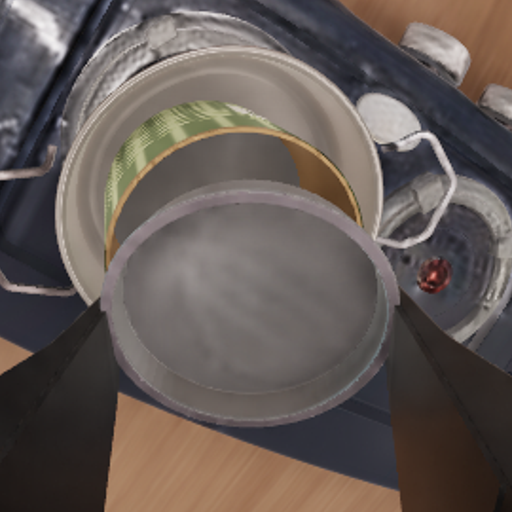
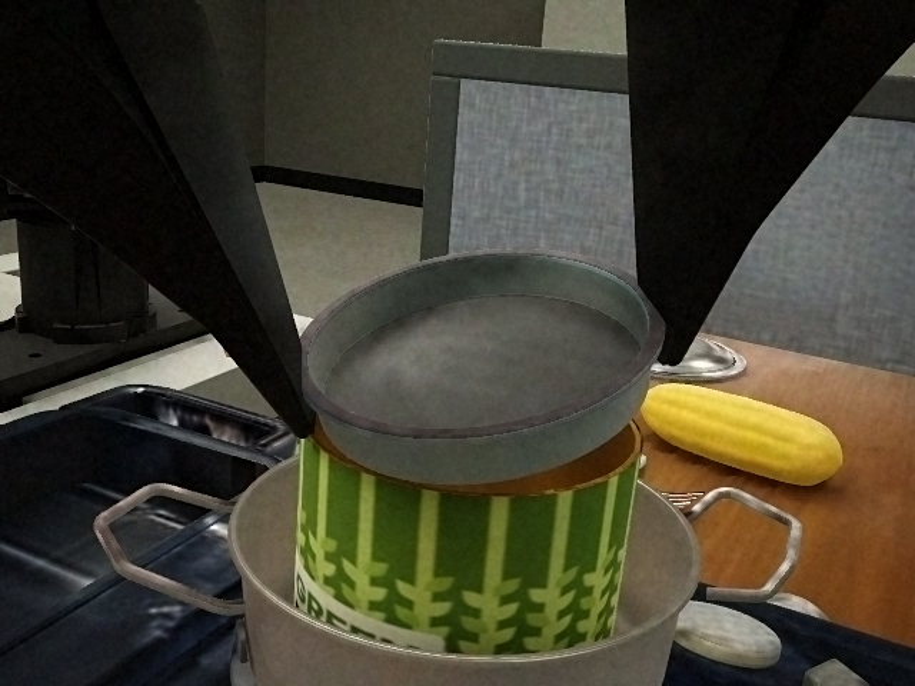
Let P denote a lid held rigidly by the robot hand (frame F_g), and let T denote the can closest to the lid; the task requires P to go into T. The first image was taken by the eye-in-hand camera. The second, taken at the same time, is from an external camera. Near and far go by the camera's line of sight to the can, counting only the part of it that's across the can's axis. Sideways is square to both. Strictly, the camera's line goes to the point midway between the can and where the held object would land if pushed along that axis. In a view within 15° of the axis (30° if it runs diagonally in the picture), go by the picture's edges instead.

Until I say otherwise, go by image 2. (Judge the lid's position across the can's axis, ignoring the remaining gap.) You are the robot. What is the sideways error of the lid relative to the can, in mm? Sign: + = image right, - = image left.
+1 mm
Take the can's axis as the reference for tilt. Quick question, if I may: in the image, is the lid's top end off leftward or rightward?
It is off 11° leftward.
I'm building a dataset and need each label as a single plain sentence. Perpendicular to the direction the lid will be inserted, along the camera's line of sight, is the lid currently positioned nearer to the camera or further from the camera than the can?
It is positioned nearer to the camera.
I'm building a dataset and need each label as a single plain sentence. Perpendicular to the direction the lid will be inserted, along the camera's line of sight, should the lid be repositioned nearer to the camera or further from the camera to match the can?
It should be repositioned further from the camera.
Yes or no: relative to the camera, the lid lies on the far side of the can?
No
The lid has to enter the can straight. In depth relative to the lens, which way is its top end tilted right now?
Toward the lens
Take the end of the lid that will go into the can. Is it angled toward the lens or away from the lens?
Away from the lens
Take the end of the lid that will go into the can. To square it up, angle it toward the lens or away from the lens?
Toward the lens
